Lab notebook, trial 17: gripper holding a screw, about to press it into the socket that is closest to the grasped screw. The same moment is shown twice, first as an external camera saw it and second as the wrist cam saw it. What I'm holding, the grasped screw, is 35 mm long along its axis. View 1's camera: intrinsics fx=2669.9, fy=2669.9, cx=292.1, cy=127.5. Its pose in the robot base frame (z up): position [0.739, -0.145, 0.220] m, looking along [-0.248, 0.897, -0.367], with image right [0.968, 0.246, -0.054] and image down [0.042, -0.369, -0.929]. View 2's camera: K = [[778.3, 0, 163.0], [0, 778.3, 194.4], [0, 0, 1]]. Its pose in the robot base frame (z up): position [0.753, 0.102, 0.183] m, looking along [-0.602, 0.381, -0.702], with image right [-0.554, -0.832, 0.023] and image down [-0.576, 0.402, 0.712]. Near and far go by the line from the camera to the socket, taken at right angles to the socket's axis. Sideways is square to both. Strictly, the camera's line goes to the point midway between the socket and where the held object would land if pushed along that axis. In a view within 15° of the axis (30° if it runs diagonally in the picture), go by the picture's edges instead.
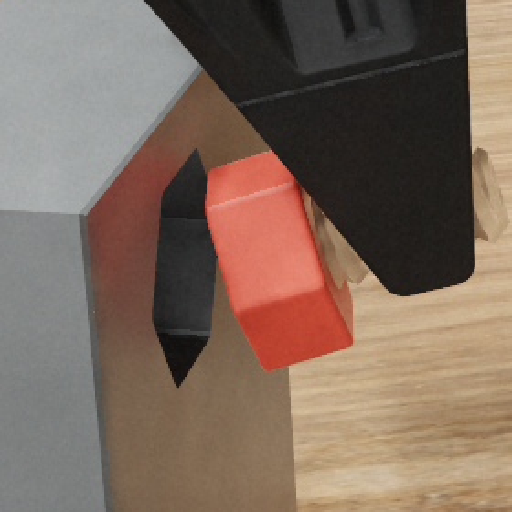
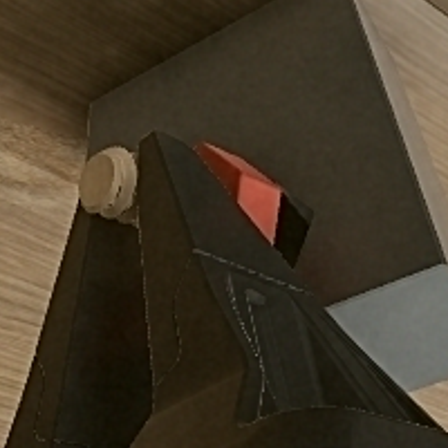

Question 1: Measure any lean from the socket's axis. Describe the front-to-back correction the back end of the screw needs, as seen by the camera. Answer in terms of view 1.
Leaning toward the camera
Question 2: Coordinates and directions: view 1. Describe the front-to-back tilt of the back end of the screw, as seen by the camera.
Leaning away from the camera
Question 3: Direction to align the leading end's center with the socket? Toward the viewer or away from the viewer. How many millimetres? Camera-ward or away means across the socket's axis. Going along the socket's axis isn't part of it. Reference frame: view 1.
0.0 mm
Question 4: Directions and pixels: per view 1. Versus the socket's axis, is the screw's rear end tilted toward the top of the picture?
Yes
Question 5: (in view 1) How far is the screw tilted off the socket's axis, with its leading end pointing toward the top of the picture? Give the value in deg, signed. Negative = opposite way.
-20
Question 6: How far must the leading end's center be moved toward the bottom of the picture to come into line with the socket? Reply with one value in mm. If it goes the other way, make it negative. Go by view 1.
-0.1
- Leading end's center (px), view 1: [235, 271]
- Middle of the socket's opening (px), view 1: [187, 267]
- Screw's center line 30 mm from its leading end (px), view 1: [459, 202]
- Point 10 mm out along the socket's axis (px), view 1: [262, 271]
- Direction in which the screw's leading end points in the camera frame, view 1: [-0.95, 0.30, 0.11]
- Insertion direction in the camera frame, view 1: [-0.97, -0.04, 0.25]
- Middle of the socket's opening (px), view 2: [246, 241]
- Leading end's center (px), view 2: [231, 223]
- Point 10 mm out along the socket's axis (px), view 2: [222, 214]
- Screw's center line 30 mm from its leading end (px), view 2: [119, 185]
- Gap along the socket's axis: 6.4 mm
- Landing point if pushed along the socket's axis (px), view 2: [246, 241]
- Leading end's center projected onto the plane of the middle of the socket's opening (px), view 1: [187, 268]
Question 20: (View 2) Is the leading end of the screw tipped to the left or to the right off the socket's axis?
Right
